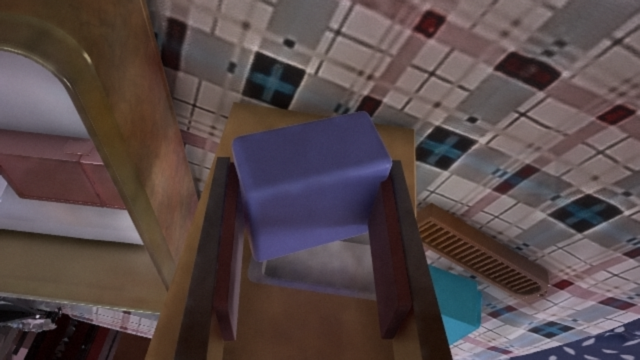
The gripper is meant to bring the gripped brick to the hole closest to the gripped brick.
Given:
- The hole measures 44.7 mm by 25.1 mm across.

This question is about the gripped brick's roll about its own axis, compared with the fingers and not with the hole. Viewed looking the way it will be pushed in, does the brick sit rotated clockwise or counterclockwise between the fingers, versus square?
counterclockwise
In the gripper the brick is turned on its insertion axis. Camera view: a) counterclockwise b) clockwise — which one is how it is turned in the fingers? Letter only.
a
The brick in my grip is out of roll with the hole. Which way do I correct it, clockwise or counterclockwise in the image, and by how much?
Clockwise, by 26°.
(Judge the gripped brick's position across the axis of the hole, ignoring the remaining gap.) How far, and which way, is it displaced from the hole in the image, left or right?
9.4 mm left
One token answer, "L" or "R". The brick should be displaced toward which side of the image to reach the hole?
R
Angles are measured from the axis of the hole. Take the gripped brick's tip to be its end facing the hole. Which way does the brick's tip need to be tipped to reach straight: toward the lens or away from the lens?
Toward the lens, by 3°.
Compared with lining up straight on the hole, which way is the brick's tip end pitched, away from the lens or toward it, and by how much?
Away from the lens, 3°
